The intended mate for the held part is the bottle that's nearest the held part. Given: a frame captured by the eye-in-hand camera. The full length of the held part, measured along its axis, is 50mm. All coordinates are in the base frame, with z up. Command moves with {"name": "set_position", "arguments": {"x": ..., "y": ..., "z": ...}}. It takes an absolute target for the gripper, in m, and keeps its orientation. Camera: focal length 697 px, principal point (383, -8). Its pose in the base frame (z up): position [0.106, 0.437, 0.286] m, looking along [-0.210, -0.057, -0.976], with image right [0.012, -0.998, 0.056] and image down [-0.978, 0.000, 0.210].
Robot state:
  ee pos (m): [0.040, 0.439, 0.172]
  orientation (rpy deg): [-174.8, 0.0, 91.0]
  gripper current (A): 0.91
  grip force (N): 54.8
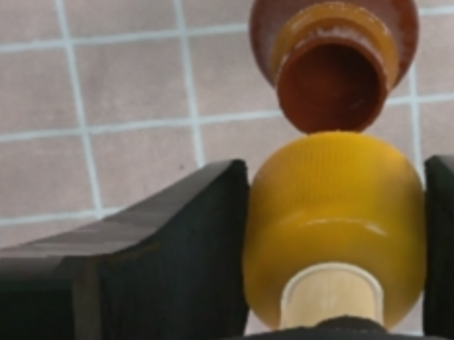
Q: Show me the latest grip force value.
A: 54.8 N
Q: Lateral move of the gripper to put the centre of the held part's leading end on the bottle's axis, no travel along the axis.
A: {"name": "set_position", "arguments": {"x": 0.051, "y": 0.440, "z": 0.172}}
